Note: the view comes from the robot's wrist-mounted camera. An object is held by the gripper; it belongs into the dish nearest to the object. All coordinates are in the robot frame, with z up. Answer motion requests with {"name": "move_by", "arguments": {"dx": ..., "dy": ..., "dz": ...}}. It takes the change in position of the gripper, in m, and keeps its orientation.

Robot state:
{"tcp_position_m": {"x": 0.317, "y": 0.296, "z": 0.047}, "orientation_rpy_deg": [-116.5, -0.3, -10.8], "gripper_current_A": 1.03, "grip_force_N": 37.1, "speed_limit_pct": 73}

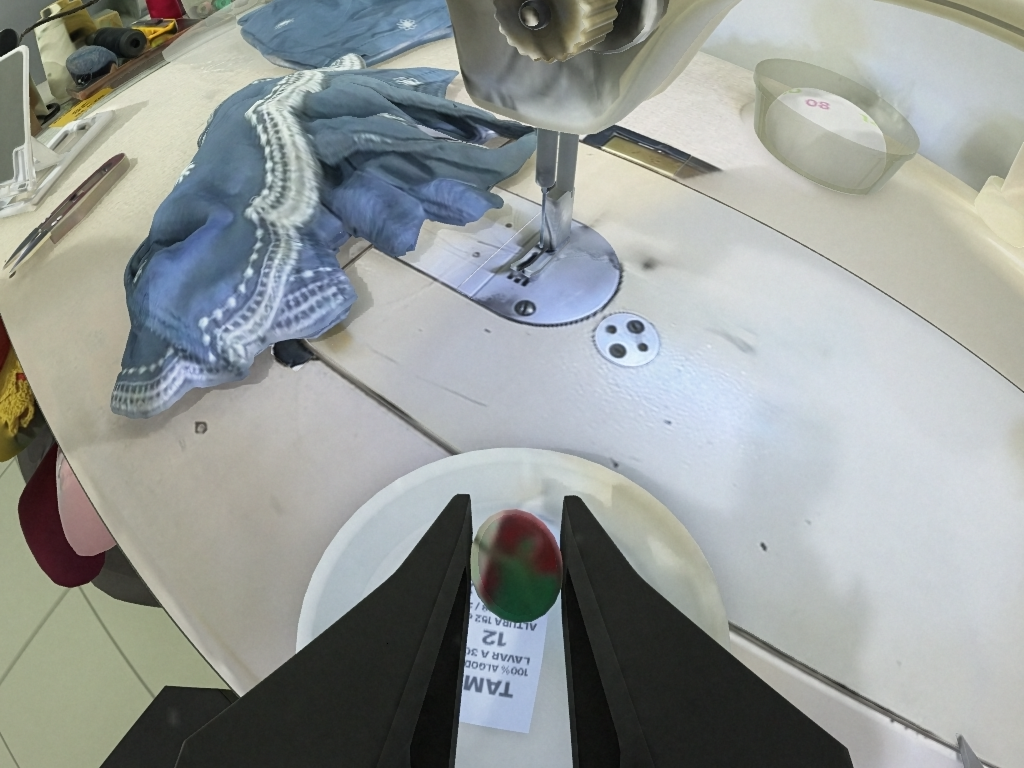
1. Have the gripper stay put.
{"name": "move_by", "arguments": {"dx": 0.000, "dy": 0.000, "dz": 0.000}}
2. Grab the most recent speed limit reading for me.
73%
